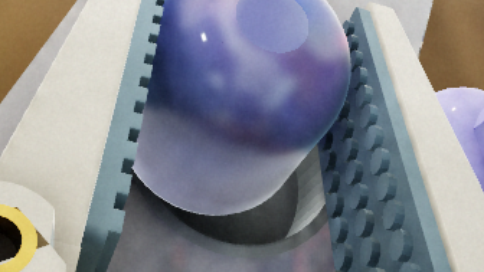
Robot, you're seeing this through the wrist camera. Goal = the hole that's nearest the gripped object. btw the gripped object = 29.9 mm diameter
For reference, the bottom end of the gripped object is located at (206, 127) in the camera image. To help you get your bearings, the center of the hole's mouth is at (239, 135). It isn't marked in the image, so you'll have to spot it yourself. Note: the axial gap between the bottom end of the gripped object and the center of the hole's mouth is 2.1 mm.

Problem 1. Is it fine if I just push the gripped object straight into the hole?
Not yet. Shift the gripped object 6 mm right. Then slide it straight in.
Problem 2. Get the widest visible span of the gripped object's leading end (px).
182 px
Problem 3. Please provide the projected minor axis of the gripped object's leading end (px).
161 px
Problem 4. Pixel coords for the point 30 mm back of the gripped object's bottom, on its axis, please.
(266, 29)
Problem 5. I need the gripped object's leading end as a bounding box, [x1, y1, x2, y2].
[116, 49, 290, 218]
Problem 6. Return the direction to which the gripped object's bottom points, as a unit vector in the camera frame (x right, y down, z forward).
[-0.30, 0.61, 0.74]
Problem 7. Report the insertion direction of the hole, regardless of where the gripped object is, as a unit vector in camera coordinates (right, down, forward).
[-0.31, 0.60, 0.74]
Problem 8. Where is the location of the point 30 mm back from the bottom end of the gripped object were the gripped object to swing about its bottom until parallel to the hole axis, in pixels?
(269, 31)
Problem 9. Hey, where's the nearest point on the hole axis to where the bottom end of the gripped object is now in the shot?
(243, 130)
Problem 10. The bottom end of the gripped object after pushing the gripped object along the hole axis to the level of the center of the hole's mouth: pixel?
(203, 132)
